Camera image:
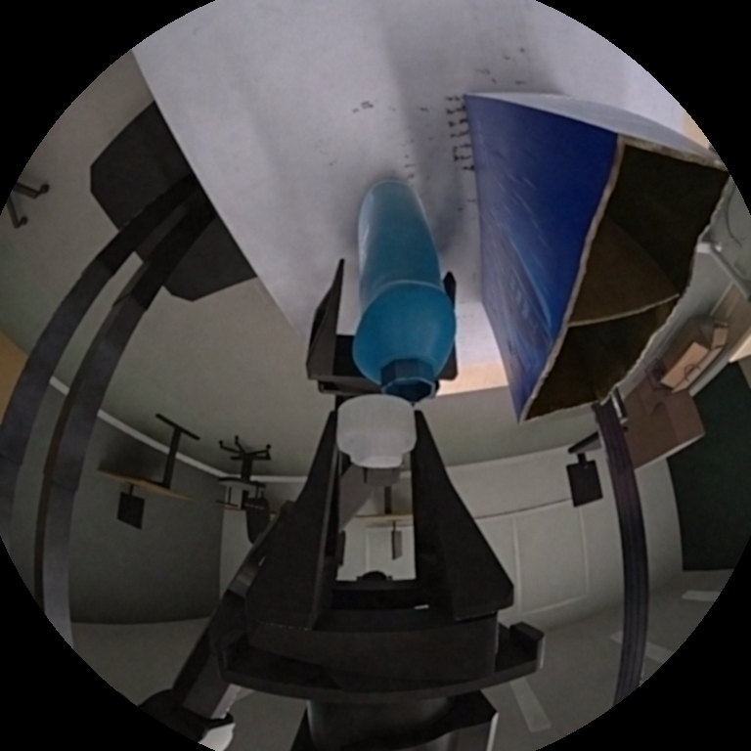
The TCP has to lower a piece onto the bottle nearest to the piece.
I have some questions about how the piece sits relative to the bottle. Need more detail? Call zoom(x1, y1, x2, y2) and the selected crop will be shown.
zoom(260, 310, 460, 510)
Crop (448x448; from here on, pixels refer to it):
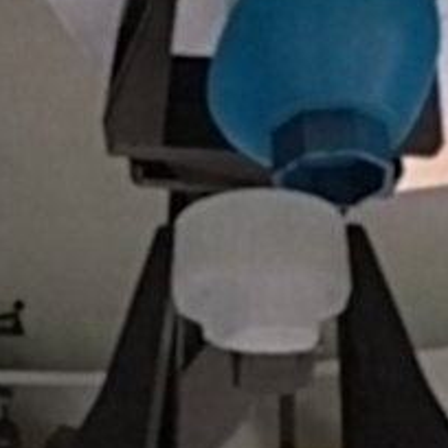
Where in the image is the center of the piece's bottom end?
(260, 231)
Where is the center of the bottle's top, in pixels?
(333, 183)
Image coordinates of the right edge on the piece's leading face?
(345, 227)
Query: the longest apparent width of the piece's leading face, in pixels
170 px
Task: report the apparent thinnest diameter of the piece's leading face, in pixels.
75 px
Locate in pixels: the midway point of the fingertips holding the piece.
(260, 235)
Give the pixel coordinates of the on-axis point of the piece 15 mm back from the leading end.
(261, 307)
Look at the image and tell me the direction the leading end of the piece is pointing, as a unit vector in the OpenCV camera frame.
[-0.01, -0.83, 0.56]
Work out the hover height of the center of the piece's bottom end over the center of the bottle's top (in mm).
13.9 mm
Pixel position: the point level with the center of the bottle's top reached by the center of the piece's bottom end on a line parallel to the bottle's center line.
(259, 167)
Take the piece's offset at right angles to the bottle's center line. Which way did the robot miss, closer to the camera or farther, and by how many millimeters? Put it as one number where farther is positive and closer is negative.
-8.0 mm
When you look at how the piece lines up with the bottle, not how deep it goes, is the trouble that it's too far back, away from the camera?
No
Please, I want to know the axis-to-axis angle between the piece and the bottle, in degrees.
1°
